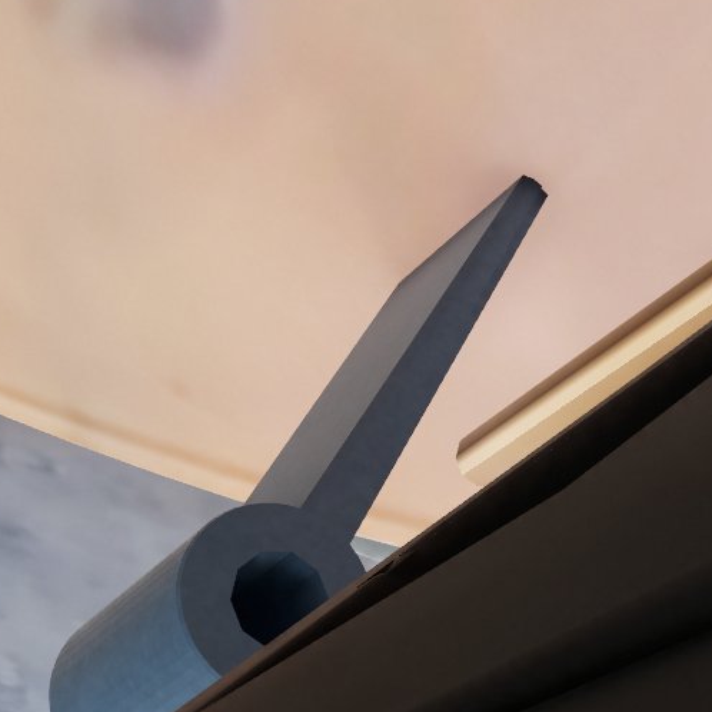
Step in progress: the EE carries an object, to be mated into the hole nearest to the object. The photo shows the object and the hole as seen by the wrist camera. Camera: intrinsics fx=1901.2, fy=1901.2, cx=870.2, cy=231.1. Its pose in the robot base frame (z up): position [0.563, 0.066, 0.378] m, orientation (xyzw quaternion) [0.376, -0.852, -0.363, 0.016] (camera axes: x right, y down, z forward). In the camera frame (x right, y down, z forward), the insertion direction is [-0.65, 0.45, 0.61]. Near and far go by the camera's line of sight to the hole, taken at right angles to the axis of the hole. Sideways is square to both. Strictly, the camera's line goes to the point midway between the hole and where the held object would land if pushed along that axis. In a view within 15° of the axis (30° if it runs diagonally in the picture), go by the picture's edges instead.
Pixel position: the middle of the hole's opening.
[280, 599]
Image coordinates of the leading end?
[480, 461]
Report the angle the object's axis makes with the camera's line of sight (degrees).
29°
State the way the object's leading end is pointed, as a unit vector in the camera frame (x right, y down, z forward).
[-0.56, 0.37, 0.74]
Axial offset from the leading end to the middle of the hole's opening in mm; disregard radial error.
26.7 mm
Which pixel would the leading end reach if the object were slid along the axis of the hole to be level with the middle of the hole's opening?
[345, 558]
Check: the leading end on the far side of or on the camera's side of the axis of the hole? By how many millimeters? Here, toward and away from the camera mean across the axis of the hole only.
Far side, 8.9 mm
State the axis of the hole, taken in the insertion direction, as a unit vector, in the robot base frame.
[0.00, 1.00, 0.00]
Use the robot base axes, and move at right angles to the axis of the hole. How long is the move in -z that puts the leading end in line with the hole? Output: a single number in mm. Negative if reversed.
-8.2
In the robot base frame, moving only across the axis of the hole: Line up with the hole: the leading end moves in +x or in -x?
+x
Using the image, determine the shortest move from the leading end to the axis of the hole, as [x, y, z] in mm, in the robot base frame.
[3.5, 0.0, 8.2]
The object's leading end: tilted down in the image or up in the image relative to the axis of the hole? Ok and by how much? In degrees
Up, 1°
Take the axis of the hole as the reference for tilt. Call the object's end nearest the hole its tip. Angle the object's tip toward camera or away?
toward
